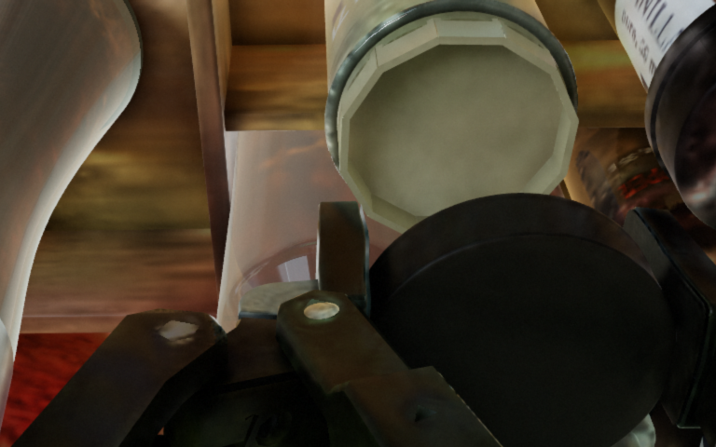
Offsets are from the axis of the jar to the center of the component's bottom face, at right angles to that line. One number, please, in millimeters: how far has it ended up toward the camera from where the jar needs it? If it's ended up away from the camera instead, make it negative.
-14.6 mm

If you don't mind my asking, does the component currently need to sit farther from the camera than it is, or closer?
closer

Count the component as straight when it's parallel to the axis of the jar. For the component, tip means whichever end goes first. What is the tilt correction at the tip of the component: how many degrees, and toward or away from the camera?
4° toward the camera

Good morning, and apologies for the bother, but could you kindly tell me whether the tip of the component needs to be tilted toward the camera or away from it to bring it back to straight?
Toward

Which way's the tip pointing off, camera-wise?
Away from the camera.

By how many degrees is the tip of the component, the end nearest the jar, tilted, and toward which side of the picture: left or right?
2° to the left

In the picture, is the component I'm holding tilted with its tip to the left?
Yes

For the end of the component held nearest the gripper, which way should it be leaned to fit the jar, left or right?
left
